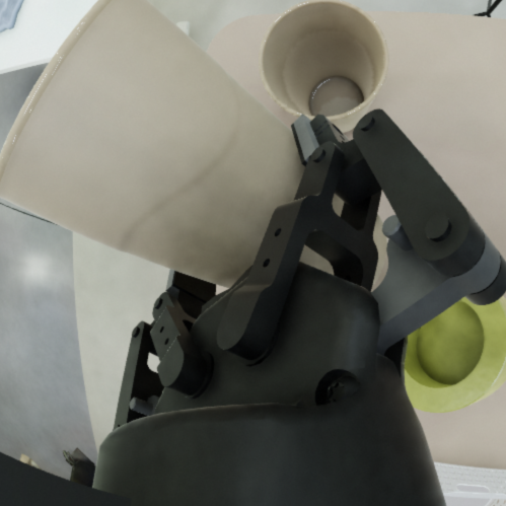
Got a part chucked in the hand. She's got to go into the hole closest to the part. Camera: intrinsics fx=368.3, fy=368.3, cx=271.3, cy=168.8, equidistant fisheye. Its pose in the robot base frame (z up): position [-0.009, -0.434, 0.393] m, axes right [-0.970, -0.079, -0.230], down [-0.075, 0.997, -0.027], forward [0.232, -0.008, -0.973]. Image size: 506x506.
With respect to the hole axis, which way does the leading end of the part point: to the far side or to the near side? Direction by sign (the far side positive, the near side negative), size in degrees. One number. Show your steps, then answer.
If it were straight, the part would be seen about 41° from end-on
It's seen about 43° from end-on
Its back end leans 43 - 41 = 2° to the far side, so its leading end points to the near side
Final answer: -2
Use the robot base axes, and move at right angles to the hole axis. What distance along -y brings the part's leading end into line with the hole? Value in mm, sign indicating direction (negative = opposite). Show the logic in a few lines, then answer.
Move toward the bottom of the picture ≈ 38.2 mm, along [0.16, 0.94, 0.31]
Move to the far side ≈ -15.7 mm, along [0.78, 0.07, -0.62]
y: 38.2 × 0.94 + -15.7 × 0.07 = 34.8 mm
Final answer: -34.8
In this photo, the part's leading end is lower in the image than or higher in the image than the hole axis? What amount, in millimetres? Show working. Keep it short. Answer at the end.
Leading end at (336, 257), hole at (439, 342)
Gap along the axis ≈ 137.6 mm
Pushed straight in, it lands at (435, 293)
Its miss has a component of 46.8 px toward the top of the picture
Scale that way ≈ 1.22 px/mm
Offset = 46.8 / 1.22 = 38.4 mm
Final answer: 38.4 mm higher
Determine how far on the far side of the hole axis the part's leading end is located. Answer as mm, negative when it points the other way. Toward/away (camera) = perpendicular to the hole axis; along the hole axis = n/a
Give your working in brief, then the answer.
Leading end at (336, 257), hole at (439, 342)
Gap along the axis ≈ 137.6 mm
Pushed straight in, it lands at (435, 293)
Its miss has a component of 17.1 px to the far side
Scale that way ≈ 1.09 px/mm
Offset = 17.1 / 1.09 = 15.7 mm
Final answer: 15.7
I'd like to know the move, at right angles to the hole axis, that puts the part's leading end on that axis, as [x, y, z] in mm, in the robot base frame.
[-6.3, 34.8, 21.4]
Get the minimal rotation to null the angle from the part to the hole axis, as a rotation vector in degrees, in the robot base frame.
[-5, -2, 3]
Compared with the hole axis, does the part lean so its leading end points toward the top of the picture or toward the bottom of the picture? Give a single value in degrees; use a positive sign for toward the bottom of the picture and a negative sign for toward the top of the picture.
6
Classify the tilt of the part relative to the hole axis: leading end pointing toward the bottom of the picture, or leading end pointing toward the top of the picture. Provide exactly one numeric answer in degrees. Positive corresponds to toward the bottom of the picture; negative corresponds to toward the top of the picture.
6
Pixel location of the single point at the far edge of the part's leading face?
(297, 249)
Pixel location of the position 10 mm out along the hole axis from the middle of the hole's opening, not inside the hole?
(435, 342)
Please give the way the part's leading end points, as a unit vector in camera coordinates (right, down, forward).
[0.70, 0.49, 0.51]
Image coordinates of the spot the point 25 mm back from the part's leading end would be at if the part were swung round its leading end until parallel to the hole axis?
(306, 245)
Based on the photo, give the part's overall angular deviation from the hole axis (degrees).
6
